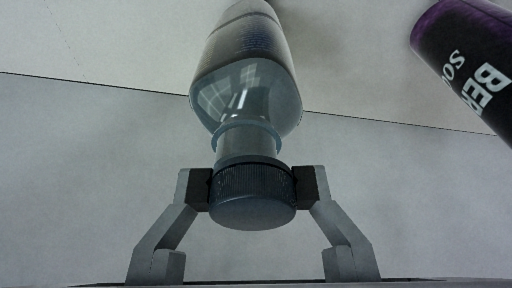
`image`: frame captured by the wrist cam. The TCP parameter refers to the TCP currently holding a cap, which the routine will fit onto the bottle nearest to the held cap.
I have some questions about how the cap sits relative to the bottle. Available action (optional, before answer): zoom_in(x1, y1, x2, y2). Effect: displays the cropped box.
zoom_in(170, 80, 320, 230)
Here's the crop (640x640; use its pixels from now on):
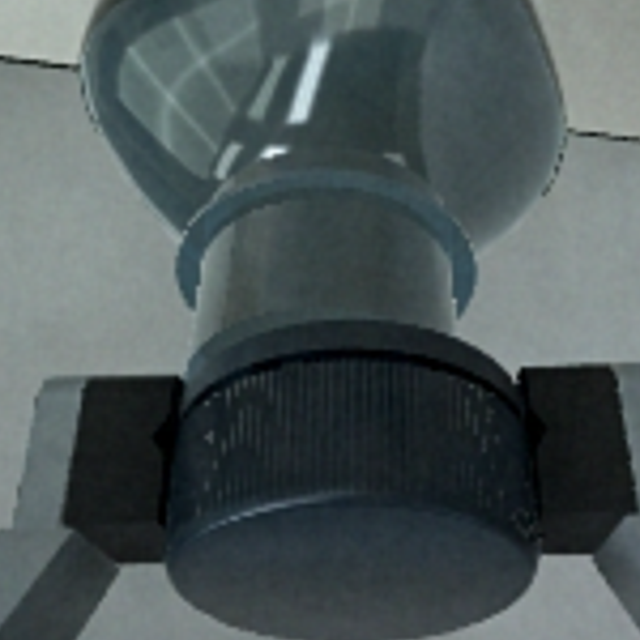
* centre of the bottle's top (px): [323, 391]
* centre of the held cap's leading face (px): [352, 422]
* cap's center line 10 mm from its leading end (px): [352, 503]
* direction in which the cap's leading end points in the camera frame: [-0.01, -0.76, 0.65]
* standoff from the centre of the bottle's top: 4 mm
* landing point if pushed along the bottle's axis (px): [352, 390]
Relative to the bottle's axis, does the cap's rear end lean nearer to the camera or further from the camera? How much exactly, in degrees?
1 deg nearer
